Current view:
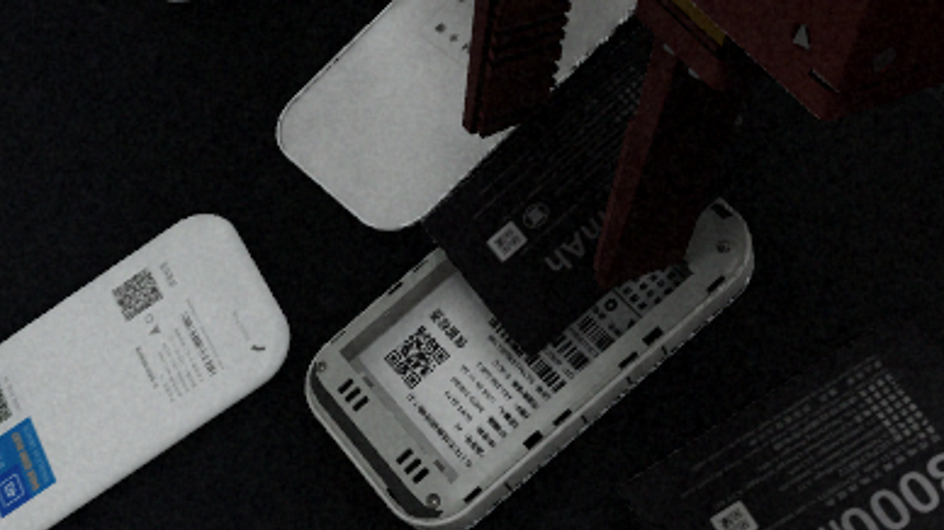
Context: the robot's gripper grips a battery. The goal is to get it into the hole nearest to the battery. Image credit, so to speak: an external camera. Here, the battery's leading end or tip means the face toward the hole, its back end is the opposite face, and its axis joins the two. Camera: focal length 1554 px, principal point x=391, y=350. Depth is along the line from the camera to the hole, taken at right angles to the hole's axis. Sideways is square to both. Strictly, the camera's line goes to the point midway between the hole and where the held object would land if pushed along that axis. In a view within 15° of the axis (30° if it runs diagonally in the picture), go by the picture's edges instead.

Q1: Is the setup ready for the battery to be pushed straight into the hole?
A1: Not yet. Tilt the battery's back end 7° to the right, pivoting on its leading end. Twist it 5° anticlockwise, as seen from its back end. Shift the battery 31 mm to the left and 15 mm toward the viewer. Then push it straight in.
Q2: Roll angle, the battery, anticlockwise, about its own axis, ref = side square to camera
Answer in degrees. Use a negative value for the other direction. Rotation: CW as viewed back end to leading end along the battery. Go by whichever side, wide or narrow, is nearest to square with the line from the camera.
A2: 3
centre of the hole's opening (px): x=513, y=310
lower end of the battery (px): x=597, y=191
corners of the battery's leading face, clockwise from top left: x=430, y=232, x=659, y=28, x=782, y=145, x=532, y=361
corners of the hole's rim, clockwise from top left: x=336, y=351, x=572, y=148, x=704, y=266, x=450, y=485
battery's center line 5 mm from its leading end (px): x=590, y=182
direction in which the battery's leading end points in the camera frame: [0.46, 0.36, 0.81]
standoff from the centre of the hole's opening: 6 mm
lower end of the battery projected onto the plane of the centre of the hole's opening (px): x=603, y=203
